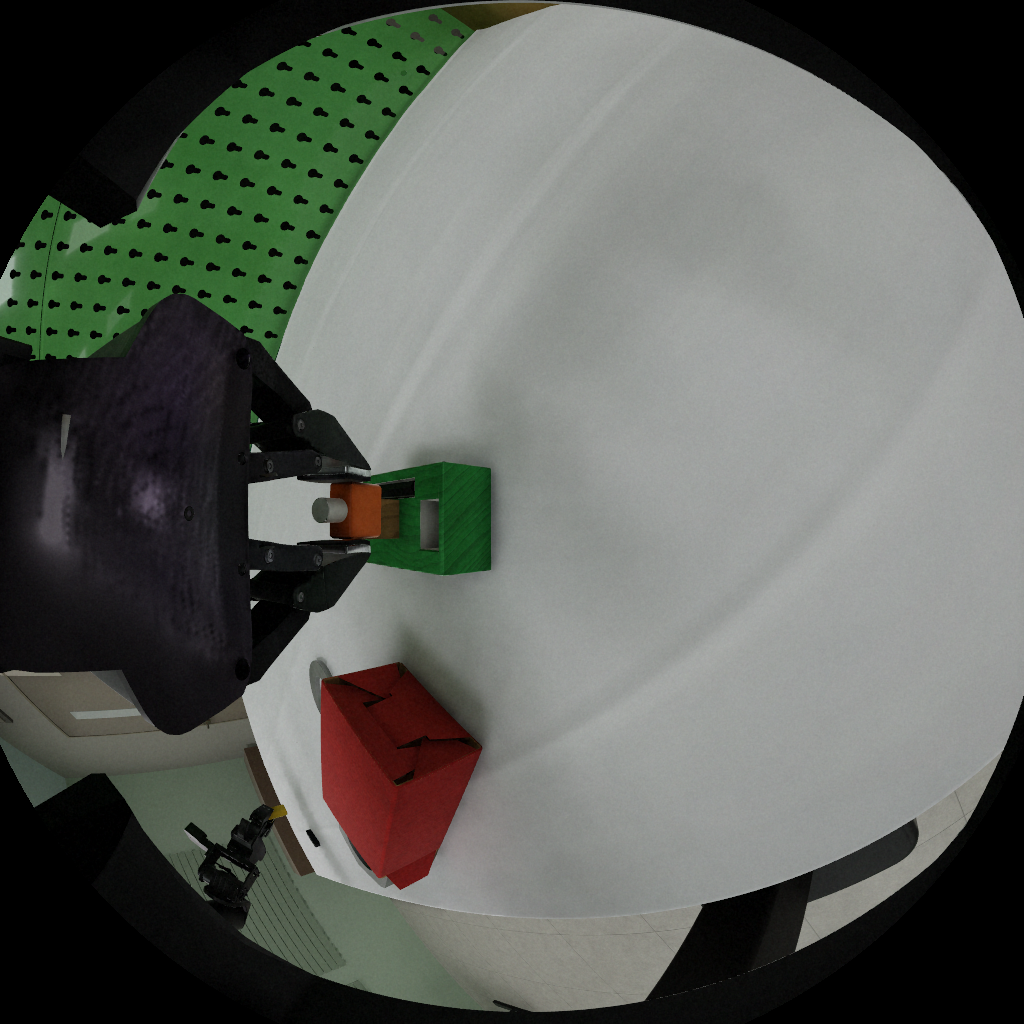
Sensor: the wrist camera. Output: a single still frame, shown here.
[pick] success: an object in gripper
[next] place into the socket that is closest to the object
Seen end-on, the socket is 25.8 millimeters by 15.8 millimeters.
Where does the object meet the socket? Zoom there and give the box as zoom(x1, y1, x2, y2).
zoom(270, 430, 470, 630)
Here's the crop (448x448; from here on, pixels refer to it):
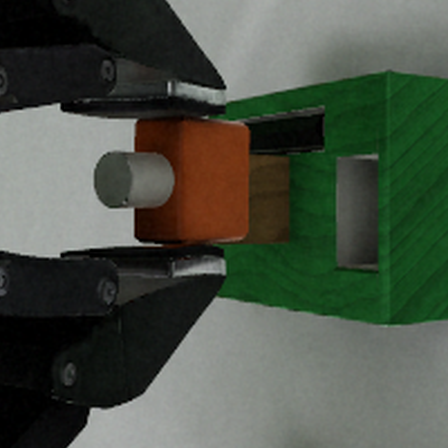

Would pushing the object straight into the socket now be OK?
No. Swing the object's back end 27 deg away from the viewer, pivoting on its leading end. Move the object 6.5 mm toward the bottom of the picture and 2.3 mm toward the viewer. Then slide it straight in.

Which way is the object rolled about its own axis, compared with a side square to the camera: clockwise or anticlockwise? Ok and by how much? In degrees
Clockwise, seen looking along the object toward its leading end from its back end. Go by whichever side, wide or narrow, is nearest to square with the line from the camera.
0 deg

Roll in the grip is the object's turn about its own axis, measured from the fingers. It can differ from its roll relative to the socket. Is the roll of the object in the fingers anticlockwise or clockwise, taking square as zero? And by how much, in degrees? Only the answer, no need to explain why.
clockwise, 1 deg

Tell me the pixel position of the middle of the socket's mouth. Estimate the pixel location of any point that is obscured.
(354, 211)

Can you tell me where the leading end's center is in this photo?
(226, 180)

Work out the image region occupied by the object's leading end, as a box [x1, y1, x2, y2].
[201, 125, 253, 237]

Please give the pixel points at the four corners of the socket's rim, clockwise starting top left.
(333, 155), (376, 152), (376, 271), (334, 267)

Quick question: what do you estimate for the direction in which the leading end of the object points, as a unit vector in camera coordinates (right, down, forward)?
[0.24, 0.00, 0.97]

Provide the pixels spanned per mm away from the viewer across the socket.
2.6

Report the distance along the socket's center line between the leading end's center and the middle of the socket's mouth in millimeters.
32.2 mm

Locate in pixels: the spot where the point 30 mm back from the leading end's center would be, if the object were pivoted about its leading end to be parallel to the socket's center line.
(93, 177)

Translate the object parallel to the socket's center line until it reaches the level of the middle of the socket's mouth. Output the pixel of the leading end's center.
(348, 183)

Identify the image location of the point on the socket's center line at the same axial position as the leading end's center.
(231, 212)
